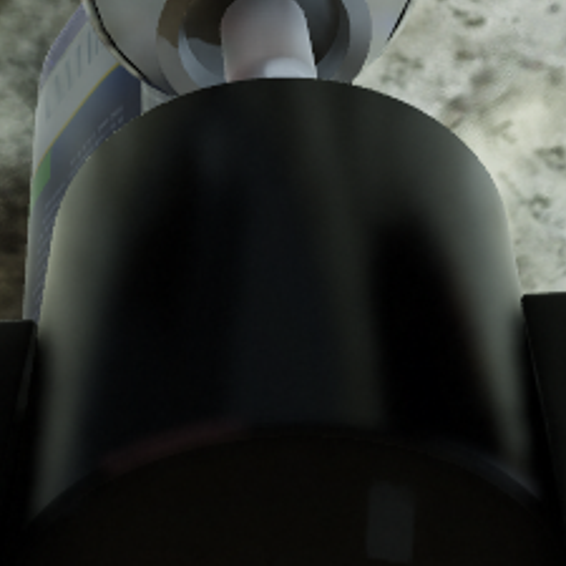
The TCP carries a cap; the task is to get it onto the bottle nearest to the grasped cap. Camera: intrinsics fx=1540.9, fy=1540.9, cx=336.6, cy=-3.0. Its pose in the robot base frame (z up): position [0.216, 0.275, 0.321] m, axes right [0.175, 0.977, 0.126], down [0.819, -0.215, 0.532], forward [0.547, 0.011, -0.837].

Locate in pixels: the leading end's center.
(282, 258)

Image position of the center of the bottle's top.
(274, 97)

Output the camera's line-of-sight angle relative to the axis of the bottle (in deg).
36 degrees

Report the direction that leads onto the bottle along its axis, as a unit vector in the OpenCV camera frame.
[-0.13, -0.53, 0.84]

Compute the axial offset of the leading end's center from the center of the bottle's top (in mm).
31 mm

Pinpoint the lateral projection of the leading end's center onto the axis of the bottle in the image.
(299, 260)

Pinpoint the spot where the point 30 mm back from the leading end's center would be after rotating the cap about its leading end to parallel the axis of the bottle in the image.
(312, 466)

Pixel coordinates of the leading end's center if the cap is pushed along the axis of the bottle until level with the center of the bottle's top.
(258, 95)

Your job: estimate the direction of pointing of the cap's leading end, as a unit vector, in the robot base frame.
[-0.01, 0.09, -1.00]

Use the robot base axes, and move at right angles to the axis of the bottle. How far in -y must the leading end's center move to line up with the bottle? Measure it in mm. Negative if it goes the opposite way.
-2

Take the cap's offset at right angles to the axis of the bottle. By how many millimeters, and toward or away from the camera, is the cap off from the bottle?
1 mm toward the camera.

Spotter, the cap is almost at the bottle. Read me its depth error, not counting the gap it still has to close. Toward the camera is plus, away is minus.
+1 mm

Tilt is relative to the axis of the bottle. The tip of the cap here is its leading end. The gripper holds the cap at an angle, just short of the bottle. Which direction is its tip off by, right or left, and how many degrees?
Right, 5 degrees

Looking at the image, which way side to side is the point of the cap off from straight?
Right

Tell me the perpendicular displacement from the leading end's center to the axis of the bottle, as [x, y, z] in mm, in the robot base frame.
[0.9, 1.9, 0.0]

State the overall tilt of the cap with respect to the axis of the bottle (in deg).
5 degrees
